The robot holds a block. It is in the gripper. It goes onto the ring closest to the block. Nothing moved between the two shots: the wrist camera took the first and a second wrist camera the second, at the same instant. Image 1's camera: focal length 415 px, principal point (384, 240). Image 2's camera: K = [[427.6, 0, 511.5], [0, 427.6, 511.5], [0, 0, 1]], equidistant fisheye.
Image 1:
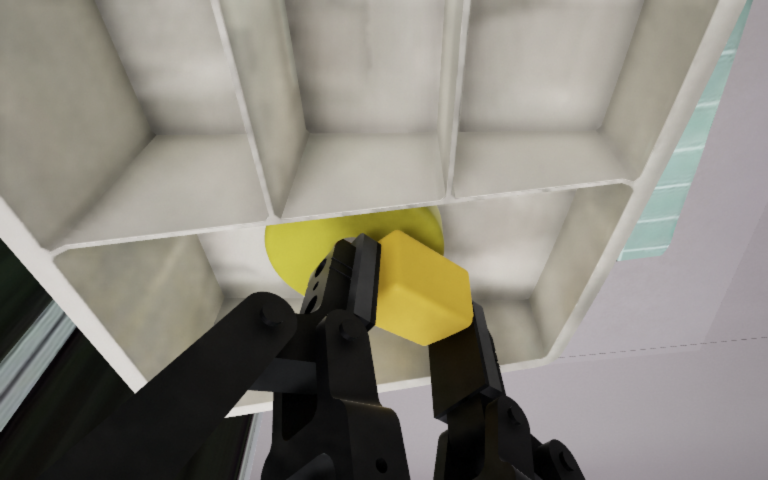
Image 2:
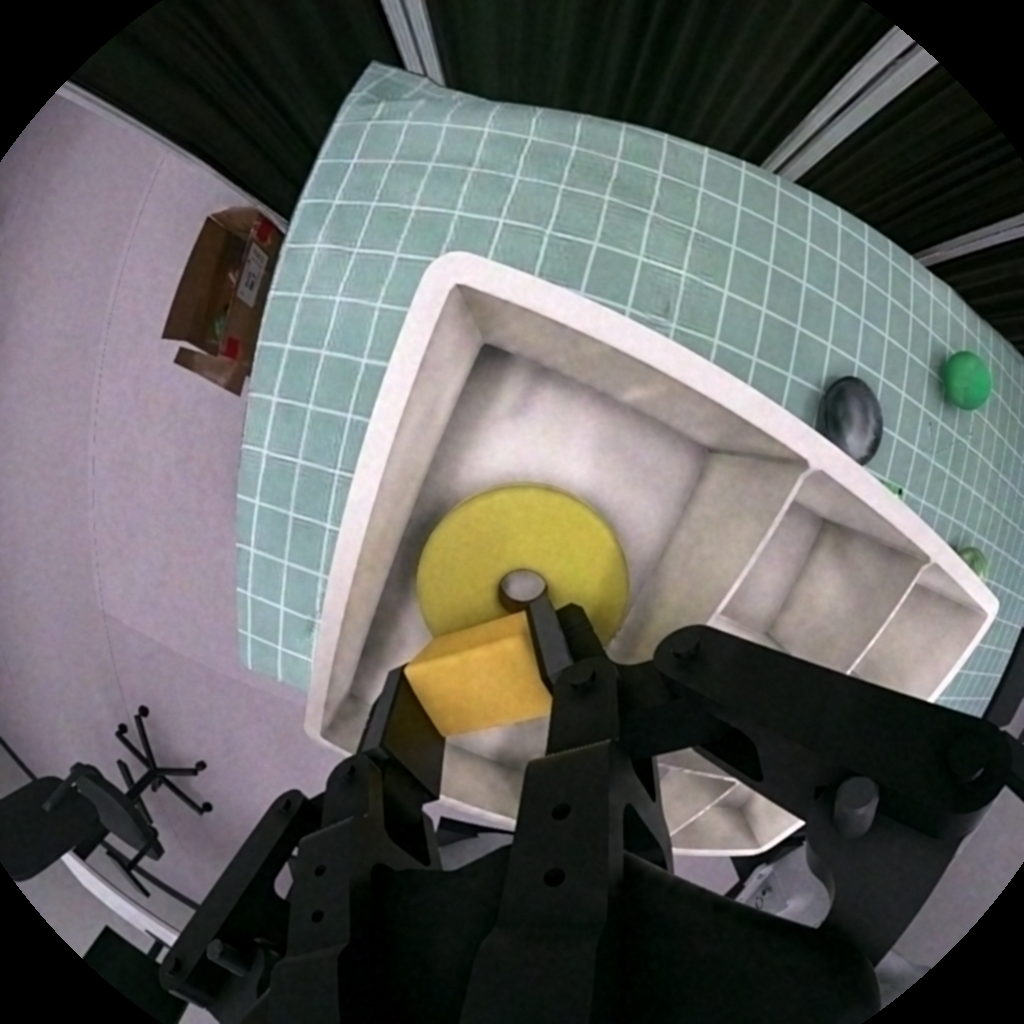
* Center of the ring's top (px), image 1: (354, 256)
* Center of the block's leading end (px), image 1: (411, 263)
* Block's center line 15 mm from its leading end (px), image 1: (411, 301)
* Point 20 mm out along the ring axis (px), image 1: (348, 299)
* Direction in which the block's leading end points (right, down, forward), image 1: [0.03, -0.79, 0.62]
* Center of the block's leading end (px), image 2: (495, 657)
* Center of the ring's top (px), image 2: (522, 596)
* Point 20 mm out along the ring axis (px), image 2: (521, 626)
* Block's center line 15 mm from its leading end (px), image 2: (483, 680)
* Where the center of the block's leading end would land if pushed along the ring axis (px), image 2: (496, 651)
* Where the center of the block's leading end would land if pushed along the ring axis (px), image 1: (410, 256)
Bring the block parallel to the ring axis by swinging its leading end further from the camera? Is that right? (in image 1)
Yes
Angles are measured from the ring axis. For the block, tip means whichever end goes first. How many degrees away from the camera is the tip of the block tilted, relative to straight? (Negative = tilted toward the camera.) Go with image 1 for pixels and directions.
-10°
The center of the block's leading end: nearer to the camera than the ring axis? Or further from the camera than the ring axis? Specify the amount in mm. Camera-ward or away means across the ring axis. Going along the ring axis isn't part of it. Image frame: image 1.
2 mm nearer
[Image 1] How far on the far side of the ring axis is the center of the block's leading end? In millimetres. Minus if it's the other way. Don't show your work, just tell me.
-2
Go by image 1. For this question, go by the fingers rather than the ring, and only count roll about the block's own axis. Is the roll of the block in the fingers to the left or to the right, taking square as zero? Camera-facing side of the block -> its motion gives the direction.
Right
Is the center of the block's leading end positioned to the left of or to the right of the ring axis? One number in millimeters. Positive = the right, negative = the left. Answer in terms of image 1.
21
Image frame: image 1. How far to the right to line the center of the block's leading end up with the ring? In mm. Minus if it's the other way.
-21
